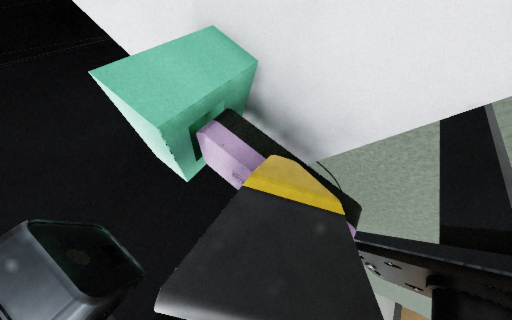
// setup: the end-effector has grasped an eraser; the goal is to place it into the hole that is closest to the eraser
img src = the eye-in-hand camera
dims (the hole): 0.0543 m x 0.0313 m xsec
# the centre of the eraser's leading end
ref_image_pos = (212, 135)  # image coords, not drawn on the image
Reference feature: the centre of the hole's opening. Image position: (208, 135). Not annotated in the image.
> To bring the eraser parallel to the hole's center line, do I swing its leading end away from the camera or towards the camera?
towards
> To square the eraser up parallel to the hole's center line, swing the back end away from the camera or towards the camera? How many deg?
6° away
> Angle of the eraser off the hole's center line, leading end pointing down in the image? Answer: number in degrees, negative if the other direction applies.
1
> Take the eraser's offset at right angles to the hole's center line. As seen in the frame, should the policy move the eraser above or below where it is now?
Below
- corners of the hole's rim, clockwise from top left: (187, 126), (224, 99), (220, 140), (196, 161)
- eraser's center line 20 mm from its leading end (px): (231, 151)
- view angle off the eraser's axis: 64°
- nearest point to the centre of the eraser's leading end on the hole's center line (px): (210, 137)
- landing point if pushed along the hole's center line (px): (209, 133)
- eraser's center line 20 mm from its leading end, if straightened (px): (232, 152)
